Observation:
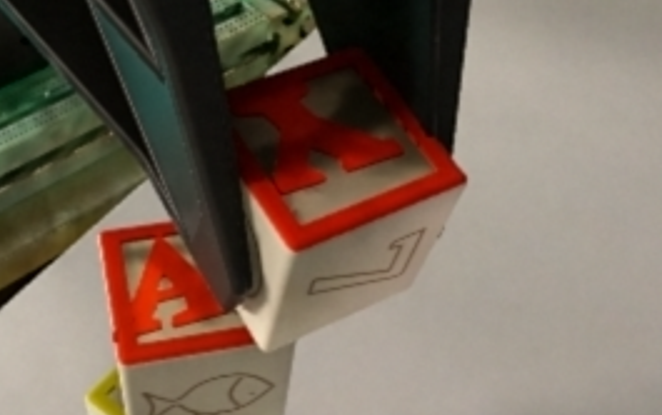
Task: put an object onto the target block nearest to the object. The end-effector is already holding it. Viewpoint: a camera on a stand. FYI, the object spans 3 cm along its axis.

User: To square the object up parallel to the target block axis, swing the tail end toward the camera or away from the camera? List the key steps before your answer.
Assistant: If it were straight, the object would be seen about 41° from end-on
It's seen about 35° from end-on
Its tail end leans 41 - 35 = 6° toward the camera, so its bottom points away from the camera
Final answer: away
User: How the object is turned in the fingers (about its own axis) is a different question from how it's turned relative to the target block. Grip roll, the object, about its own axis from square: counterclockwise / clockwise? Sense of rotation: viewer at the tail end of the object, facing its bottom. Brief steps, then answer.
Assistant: Across its bottom, its midline runs from (220, 285) to (366, 225)
Square in the fingers, that would run from (215, 276) to (371, 233)
So it's rolled about 7° counterclockwise
Final answer: counterclockwise
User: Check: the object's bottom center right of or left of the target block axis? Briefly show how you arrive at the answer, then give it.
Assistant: Bottom at (295, 254), target block at (192, 279)
Gap along the axis ≈ 2.0 mm
Pushed straight on, it lands at (294, 261)
Its miss has a component of 100.2 px right
Scale that way ≈ 5.7 px/mm
Offset = 100.2 / 5.7 = 17.6 mm
Final answer: right
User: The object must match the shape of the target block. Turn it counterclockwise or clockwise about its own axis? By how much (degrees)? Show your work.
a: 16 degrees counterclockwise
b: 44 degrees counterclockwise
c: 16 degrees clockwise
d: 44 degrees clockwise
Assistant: Across its bottom, its midline runs from (220, 285) to (366, 225)
Matched to the target block, that would run from (211, 265) to (376, 244)
So it's rolled about 16° counterclockwise
Final answer: c
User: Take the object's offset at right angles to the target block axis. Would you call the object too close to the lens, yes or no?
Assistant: No
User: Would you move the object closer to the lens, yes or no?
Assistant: Yes
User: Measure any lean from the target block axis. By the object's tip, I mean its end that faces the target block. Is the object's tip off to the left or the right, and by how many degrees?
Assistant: The left, 4°
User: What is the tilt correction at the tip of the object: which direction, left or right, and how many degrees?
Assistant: Right, 4°
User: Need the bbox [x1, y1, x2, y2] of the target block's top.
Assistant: [95, 205, 300, 366]
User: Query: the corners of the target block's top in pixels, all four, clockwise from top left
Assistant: (95, 227), (258, 205), (300, 336), (116, 366)
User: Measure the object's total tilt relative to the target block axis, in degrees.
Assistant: 7 degrees
